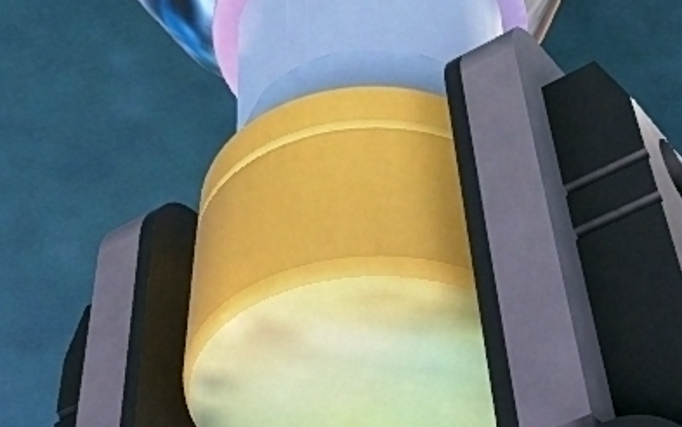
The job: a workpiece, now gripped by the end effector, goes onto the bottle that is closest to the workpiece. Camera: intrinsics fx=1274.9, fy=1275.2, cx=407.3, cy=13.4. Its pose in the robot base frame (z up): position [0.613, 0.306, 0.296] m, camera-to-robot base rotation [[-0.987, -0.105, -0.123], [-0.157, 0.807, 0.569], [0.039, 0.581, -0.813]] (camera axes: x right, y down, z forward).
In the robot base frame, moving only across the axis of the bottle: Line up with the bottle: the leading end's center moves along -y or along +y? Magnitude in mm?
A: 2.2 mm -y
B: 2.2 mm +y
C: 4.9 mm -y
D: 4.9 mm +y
A
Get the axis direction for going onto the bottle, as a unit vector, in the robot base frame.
[0.00, 0.00, -1.00]
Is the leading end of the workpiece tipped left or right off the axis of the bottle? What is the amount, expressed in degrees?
right, 1°
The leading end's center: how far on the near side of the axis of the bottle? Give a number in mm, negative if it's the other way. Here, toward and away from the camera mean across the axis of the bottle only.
-2.1
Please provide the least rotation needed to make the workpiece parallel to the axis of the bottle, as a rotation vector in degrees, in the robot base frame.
[3, -1, 0]
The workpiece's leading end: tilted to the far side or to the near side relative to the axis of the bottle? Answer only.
near side
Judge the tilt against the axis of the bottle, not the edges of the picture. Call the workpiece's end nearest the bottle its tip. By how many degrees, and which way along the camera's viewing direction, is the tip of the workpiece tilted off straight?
2° toward the camera
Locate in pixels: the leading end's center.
(373, 212)
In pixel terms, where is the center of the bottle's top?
(376, 159)
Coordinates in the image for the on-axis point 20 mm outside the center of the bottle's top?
(381, 321)
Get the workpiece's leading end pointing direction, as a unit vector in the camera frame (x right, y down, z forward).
[-0.02, -0.62, 0.79]
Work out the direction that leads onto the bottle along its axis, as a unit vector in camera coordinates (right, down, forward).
[-0.04, -0.58, 0.81]
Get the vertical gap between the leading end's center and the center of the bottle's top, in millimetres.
5.0 mm
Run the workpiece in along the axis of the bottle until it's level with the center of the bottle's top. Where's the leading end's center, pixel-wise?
(372, 175)
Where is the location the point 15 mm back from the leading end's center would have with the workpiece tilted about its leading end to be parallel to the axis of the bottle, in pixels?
(376, 338)
